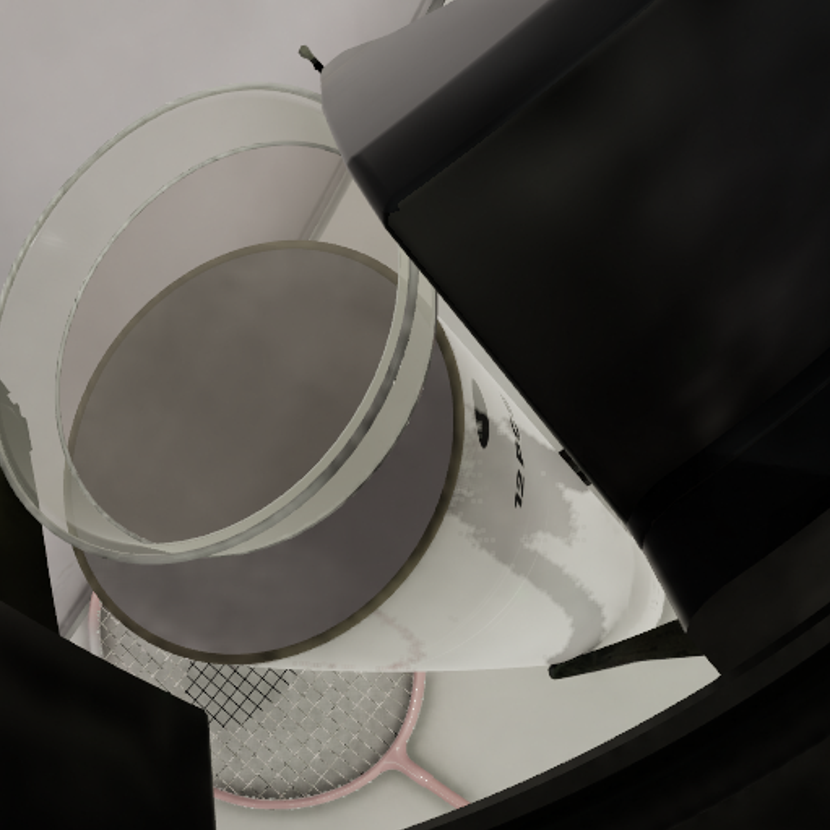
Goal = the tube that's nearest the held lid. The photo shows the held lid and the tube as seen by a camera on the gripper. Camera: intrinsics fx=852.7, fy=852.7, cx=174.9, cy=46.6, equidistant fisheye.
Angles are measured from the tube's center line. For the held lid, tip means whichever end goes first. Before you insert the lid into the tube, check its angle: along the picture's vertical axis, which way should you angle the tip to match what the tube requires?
Down

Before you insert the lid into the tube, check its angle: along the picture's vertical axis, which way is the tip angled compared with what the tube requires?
Up

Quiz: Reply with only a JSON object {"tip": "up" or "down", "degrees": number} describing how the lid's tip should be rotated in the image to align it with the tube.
{"tip": "down", "degrees": 2}

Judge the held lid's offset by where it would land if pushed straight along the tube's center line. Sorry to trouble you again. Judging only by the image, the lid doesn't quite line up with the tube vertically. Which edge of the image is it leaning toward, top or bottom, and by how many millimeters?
Top, 11 mm

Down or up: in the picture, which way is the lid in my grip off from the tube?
up

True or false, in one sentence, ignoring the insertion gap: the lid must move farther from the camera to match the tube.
False, it must not move farther from the camera.

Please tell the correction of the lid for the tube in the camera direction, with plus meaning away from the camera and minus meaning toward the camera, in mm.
-4 mm
